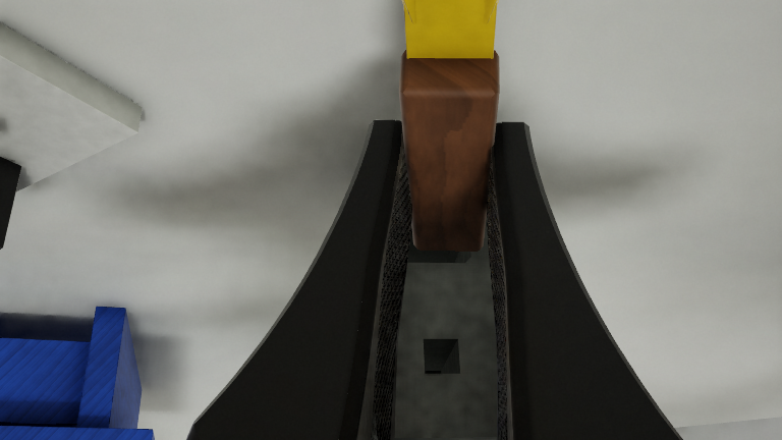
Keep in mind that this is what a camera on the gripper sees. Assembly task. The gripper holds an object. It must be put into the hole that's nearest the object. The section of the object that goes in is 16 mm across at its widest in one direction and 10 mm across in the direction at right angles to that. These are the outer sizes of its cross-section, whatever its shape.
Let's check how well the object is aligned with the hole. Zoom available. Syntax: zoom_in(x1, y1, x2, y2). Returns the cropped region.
zoom_in(340, 100, 590, 350)
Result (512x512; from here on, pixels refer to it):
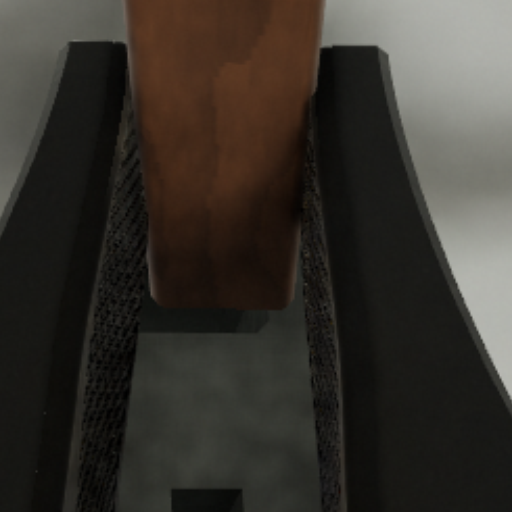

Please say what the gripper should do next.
Tilt the object's rear end 8° to the right and 3° away from the viewer, pivoting on its leading end. Turn it 5° anticlockwise, as seen from its rear end. Move the object 3 mm to the left and 2 mm away from the viewer. Then push it straight in.

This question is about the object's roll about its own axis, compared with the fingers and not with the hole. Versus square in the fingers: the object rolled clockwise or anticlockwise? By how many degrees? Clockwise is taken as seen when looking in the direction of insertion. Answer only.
0°
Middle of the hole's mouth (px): [194, 289]
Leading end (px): [222, 273]
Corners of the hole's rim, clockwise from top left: [120, 245], [263, 247], [270, 333], [123, 332]
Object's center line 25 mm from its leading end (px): [223, 167]
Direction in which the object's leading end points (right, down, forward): [0.07, 0.44, 0.89]
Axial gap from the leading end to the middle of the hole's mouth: 11 mm
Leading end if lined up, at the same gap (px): [207, 250]
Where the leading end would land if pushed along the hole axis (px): [209, 311]
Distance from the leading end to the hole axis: 3 mm
